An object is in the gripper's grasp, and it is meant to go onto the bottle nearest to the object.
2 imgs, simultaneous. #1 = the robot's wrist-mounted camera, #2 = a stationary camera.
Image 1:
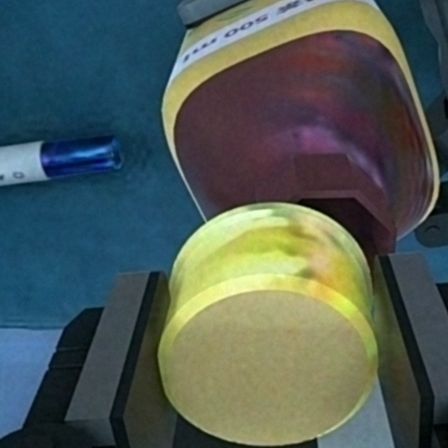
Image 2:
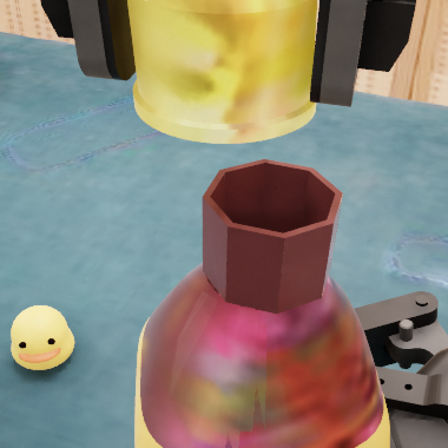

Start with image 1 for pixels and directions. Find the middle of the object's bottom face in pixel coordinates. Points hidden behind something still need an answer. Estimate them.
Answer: (270, 292)
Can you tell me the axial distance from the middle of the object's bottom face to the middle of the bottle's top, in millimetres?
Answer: 17 mm
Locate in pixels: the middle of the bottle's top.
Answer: (326, 256)
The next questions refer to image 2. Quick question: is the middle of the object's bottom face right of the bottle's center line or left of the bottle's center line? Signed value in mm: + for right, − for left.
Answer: -10
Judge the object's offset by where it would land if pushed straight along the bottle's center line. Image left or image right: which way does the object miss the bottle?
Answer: Image left
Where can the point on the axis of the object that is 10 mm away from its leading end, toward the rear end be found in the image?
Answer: (225, 50)
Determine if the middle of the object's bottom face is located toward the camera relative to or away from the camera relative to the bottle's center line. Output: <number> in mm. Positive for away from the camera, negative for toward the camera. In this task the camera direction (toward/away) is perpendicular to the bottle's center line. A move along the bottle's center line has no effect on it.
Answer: 5
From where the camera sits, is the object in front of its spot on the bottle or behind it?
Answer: behind
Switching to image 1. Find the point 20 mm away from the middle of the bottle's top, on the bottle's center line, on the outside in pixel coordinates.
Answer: (337, 311)
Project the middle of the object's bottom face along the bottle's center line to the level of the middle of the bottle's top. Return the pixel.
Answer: (268, 248)
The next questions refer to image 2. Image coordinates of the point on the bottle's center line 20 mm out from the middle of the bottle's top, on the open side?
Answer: (281, 98)
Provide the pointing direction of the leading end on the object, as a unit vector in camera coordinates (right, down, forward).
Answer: [-0.02, 0.78, 0.63]
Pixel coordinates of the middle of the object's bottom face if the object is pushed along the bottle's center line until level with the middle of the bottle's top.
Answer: (224, 180)
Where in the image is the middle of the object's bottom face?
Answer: (225, 103)
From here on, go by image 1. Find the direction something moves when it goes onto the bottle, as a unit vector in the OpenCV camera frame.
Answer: [-0.03, -0.53, 0.85]
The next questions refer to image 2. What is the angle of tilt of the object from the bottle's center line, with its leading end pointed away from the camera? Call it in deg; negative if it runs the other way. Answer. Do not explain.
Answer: 1
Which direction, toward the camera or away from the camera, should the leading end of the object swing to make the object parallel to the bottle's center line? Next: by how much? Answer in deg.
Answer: Toward, 1 deg
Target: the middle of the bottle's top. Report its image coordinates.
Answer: (273, 194)
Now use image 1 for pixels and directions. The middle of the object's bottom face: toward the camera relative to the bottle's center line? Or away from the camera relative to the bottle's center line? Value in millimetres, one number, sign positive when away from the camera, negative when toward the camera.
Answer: -3
